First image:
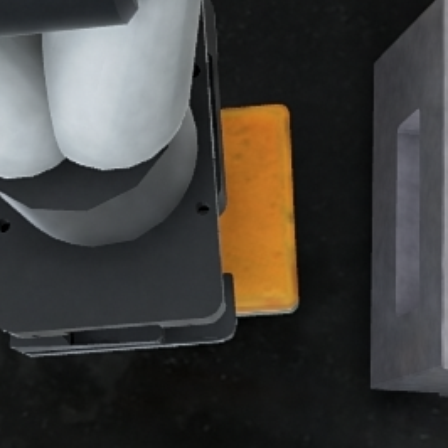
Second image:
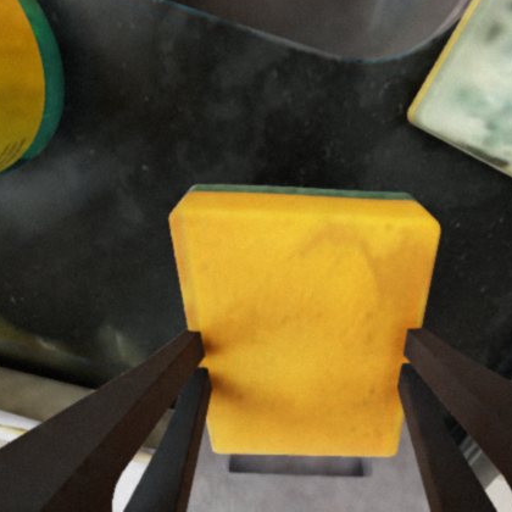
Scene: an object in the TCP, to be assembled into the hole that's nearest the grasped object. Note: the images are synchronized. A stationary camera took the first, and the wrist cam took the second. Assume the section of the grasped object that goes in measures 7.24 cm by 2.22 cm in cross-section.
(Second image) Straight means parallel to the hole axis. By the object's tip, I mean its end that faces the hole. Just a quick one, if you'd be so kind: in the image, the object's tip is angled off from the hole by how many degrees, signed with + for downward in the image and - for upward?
+16°
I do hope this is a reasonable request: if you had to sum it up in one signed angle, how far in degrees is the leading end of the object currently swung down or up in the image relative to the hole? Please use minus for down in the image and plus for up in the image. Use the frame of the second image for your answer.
-16°
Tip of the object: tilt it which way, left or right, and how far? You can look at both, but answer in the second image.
4° to the left
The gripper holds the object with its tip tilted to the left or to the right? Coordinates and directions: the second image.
The tip is tilted to the right.
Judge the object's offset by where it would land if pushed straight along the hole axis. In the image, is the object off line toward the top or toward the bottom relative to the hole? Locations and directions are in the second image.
Toward the bottom
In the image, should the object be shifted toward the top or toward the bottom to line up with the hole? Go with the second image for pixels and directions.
Toward the top
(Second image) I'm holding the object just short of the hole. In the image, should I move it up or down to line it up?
up
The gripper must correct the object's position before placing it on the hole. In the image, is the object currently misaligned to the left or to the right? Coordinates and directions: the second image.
To the left
